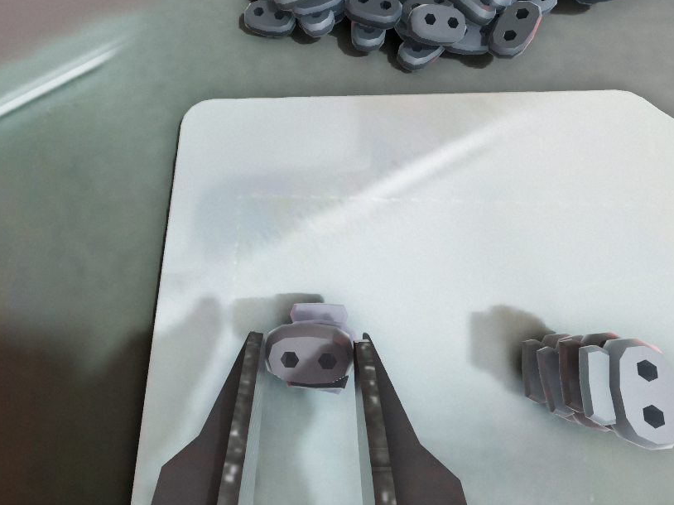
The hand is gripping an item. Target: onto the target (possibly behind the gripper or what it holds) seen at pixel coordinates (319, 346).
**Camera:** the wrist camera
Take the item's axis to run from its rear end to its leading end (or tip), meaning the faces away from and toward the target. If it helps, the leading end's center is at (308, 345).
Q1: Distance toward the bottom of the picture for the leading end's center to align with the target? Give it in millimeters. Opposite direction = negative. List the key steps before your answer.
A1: Leading end at (308, 345), target at (319, 346)
Gap along the axis ≈ 6.3 mm
Pushed straight on, it lands at (308, 344)
Its miss has a component of 1.3 px toward the top of the picture
Scale that way ≈ 3.95 px/mm
Offset = 1.3 / 3.95 = 0.3 mm
Answer: 0.3
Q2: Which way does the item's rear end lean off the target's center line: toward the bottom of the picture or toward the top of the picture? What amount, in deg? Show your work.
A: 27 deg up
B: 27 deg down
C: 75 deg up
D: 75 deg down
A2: Leading end at (308, 345)
10 mm back along its center line: (308, 367)
If it were straight, that would be at (308, 346)
The difference has a component of 21.0 px toward the bottom of the picture
At about 4.67 px/mm, that's 21.0 / 4.67 = 4.5 mm
Its rear end leans asin(4.5 / 10) = 27° that way, so its leading end points toward the top of the picture
Answer: B
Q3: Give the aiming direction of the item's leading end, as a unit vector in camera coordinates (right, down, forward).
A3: [0.08, -0.11, 0.99]
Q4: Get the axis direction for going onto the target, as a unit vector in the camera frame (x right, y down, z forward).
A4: [0.07, 0.35, 0.93]
